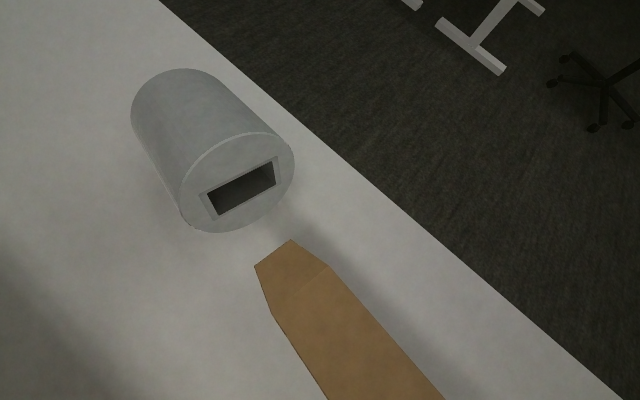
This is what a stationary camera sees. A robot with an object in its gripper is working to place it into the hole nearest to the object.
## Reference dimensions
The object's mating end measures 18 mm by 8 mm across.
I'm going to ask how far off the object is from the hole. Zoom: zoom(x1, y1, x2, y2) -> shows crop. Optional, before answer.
zoom(60, 30, 430, 400)
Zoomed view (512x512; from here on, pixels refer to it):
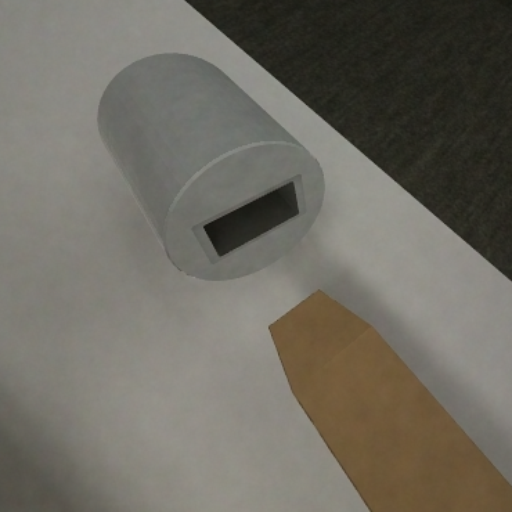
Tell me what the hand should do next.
Turn the object 5.4 degrees clockwise, as seen from its tail end. Shift the object 5.1 mm to the right and 4.6 mm toward the viewer. Then push it straight in.
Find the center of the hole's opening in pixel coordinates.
[256, 219]
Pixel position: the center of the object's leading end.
[294, 309]
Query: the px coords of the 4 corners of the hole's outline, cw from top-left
[202, 226], [293, 180], [299, 213], [219, 257]
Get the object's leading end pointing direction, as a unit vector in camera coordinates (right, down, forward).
[-0.63, -0.63, 0.45]
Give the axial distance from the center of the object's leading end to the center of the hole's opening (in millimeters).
21.3
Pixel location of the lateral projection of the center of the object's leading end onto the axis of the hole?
[309, 284]
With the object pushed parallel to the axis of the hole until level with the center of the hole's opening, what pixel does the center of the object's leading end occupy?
[245, 242]
